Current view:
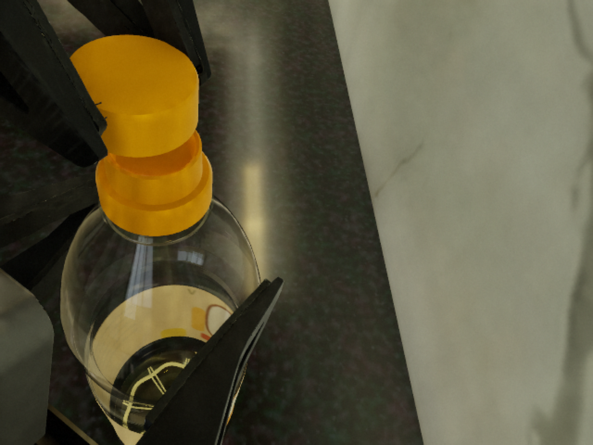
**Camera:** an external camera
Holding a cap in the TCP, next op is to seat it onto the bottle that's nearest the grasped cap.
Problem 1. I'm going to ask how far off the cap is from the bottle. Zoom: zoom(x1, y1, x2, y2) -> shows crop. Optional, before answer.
zoom(50, 0, 300, 250)
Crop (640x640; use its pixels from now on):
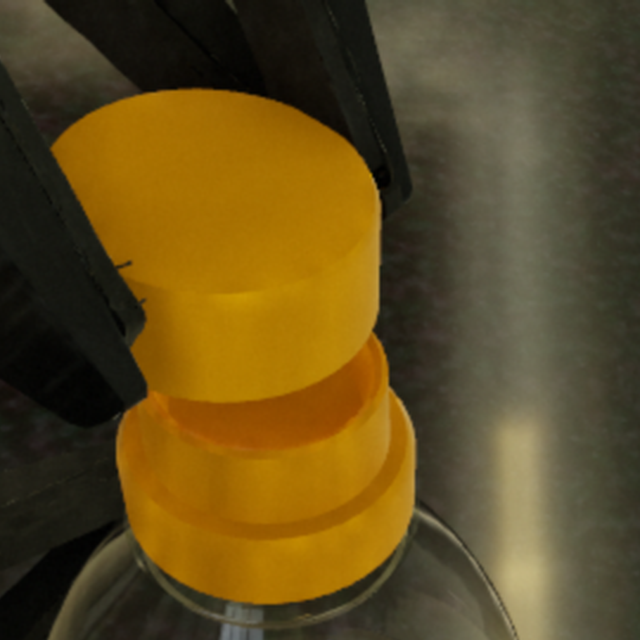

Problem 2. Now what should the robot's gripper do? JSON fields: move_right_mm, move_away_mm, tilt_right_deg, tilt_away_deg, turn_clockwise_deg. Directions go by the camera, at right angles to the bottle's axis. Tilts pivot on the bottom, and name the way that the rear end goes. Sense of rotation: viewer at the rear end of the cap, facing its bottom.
{"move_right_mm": 3.0, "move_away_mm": -1.7, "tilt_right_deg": -1, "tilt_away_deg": 1, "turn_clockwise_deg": 0}

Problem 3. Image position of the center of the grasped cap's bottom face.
[224, 291]

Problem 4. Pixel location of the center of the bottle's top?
[263, 364]

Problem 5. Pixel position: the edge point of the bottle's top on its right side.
[388, 359]

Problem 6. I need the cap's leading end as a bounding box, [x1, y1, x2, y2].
[58, 193, 378, 404]

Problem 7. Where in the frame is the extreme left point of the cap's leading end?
[58, 294]

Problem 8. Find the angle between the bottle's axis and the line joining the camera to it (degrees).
45

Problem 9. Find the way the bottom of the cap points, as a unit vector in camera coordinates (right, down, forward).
[-0.20, 0.57, 0.80]

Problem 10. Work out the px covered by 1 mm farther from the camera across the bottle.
7.1

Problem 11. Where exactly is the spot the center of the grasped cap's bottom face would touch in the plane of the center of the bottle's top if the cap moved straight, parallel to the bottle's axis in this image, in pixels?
[231, 353]

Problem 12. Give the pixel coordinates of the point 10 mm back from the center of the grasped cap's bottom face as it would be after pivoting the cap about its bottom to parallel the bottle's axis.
[214, 205]

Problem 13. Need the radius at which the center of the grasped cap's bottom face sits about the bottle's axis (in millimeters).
3
